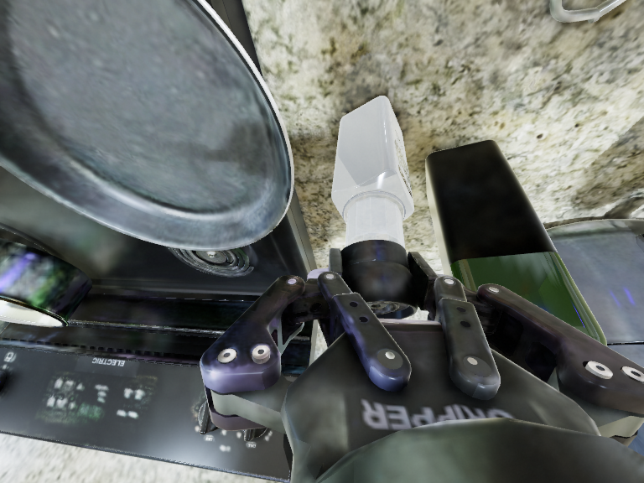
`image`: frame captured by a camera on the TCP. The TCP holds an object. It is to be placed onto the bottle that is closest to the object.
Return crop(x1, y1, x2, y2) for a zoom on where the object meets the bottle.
crop(290, 180, 430, 320)
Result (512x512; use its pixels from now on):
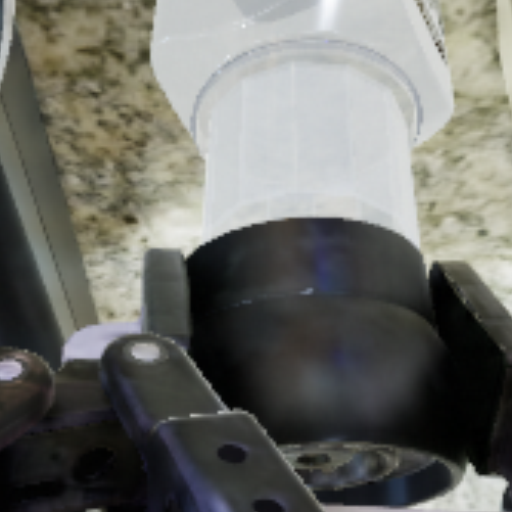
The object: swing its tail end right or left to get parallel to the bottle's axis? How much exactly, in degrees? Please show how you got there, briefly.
Leading end at [296, 280]
30 mm back along its center line: [311, 433]
If it were straight, that would be at [299, 426]
The difference has a component of 12.2 px right
At about 5.92 px/mm, that's 12.2 / 5.92 = 2.1 mm
Its tail end leans asin(2.1 / 30) = 4° that way, so its leading end points left
=> Left, 4°
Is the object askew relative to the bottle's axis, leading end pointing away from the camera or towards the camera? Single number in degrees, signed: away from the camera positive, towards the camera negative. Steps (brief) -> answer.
Leading end at [296, 280]
30 mm back along its center line: [311, 433]
If it were straight, that would be at [299, 426]
The difference has a component of 7.6 px away from the camera
At about 2.46 px/mm, that's 7.6 / 2.46 = 3.1 mm
Its tail end leans asin(3.1 / 30) = 6° that way, so its leading end points towards the camera
=> -6
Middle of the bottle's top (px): [306, 254]
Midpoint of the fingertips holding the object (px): [300, 292]
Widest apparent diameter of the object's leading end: 252 px
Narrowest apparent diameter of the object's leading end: 115 px
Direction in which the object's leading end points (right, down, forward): [0.02, -0.85, 0.52]
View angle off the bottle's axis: 55°
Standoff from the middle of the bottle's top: 4.8 mm
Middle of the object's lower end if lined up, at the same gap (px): [306, 275]
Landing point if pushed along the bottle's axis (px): [296, 260]
